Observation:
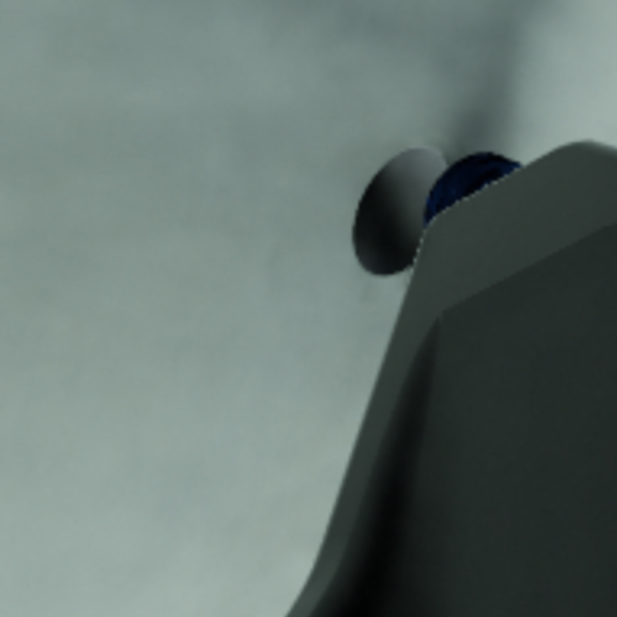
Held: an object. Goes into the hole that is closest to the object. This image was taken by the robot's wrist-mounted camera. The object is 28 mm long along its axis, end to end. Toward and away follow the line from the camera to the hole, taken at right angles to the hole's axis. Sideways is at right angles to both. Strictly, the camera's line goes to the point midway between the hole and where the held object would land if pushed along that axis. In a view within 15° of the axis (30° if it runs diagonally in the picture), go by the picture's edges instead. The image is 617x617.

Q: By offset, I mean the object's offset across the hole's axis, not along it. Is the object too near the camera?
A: No
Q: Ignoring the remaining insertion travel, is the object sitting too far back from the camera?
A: Yes.
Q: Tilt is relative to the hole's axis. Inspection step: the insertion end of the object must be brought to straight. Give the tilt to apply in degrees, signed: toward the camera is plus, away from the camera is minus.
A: 25°
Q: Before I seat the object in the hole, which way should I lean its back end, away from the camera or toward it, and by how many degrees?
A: Away from the camera, by 25 degrees.
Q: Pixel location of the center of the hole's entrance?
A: (404, 212)
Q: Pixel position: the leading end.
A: (474, 208)
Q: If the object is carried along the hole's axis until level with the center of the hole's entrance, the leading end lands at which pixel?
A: (450, 196)
